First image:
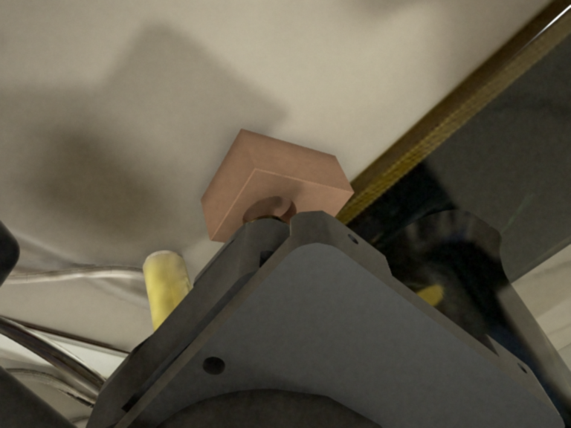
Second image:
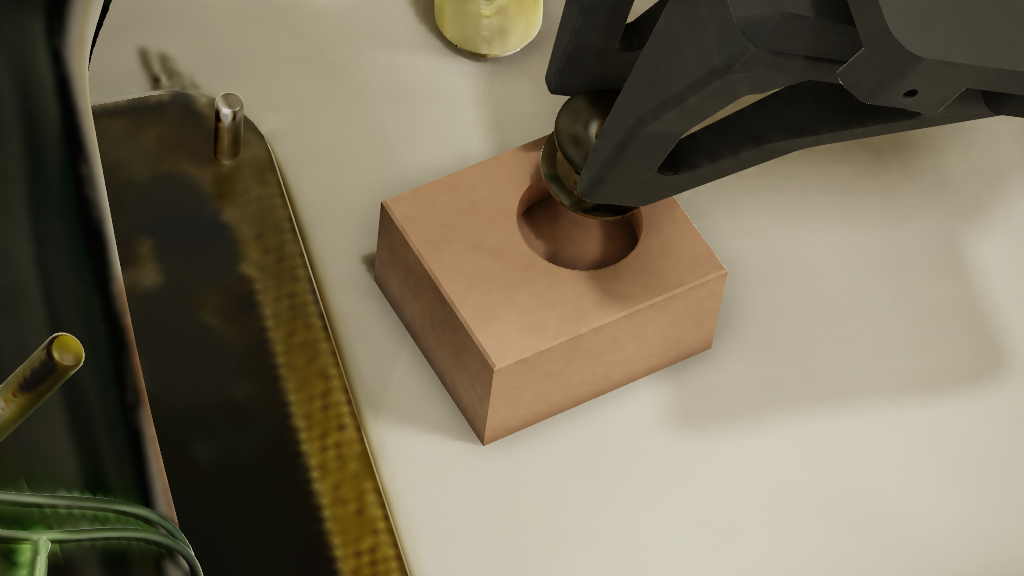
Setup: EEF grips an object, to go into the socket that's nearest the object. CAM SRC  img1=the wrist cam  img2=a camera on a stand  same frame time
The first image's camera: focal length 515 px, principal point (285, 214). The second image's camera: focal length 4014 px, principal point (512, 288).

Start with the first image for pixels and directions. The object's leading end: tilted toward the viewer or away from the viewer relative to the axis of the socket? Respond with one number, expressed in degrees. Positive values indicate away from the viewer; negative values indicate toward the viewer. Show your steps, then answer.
Leading end at (264, 236)
10 mm back along its center line: (271, 252)
If it were straight, that would be at (271, 255)
The difference has a component of 2.6 px toward the viewer
At about 1.58 px/mm, that's 2.6 / 1.58 = 1.6 mm
Its back end leans asin(1.6 / 10) = 9° that way, so its leading end points away from the viewer
Answer: 9
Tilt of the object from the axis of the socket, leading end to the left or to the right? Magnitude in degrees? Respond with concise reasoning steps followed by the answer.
Leading end at (264, 236)
10 mm back along its center line: (271, 252)
If it were straight, that would be at (271, 255)
The difference has a component of 1.3 px to the right
At about 2.65 px/mm, that's 1.3 / 2.65 = 0.5 mm
Its back end leans asin(0.5 / 10) = 3° that way, so its leading end points to the left
Answer: 3° left
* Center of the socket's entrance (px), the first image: (269, 216)
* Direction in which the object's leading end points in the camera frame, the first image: [-0.28, -0.59, 0.76]
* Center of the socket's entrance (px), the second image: (579, 219)
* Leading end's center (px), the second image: (596, 170)
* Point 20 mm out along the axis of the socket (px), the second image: (591, 149)
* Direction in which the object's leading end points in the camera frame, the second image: [-0.22, 0.49, 0.84]
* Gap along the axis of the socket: 9.2 mm
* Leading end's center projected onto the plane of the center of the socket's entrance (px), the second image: (591, 201)
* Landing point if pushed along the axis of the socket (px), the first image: (259, 219)
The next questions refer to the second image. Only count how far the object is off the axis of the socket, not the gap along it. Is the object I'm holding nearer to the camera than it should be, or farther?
It's farther than it should be.
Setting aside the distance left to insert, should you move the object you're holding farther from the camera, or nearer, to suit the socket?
Nearer
